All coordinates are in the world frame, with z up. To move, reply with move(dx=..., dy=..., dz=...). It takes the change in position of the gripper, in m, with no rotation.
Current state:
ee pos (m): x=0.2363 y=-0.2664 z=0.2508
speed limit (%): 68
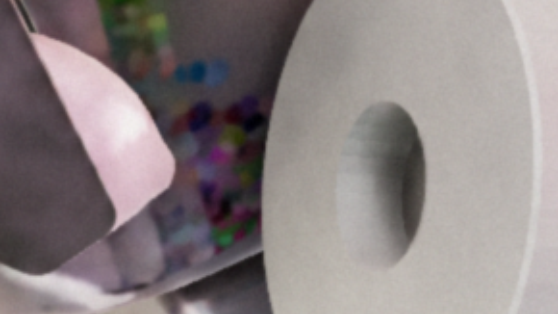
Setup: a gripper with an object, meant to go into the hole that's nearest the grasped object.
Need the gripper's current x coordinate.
0.2363 m
